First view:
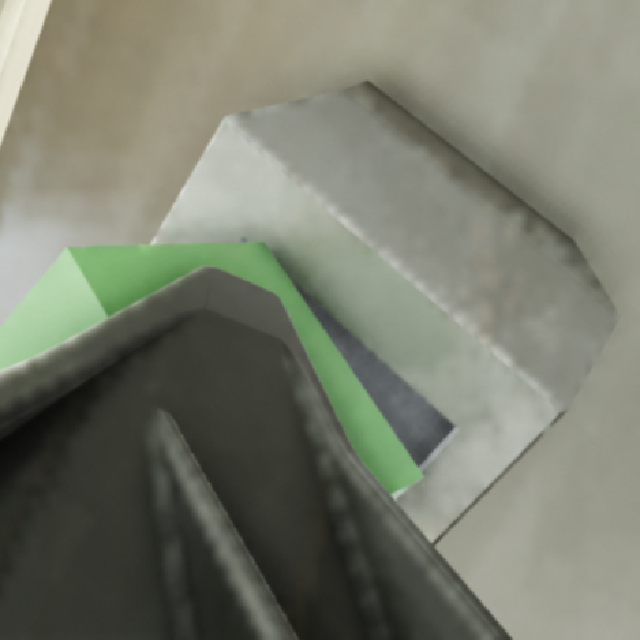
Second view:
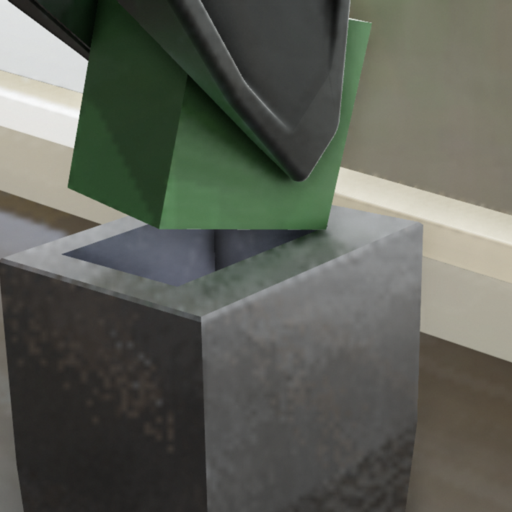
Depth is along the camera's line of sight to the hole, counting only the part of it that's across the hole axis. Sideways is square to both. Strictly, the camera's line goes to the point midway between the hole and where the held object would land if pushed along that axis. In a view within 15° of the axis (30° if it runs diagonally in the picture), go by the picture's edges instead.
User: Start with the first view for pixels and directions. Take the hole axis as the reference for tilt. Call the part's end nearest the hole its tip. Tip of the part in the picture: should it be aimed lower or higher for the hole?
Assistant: higher
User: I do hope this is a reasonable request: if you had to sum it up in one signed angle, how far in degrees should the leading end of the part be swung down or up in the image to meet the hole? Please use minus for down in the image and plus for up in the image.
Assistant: +13°
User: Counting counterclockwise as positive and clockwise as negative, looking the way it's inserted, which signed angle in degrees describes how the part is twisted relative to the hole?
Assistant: -8°
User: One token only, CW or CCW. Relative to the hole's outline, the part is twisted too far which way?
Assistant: CW
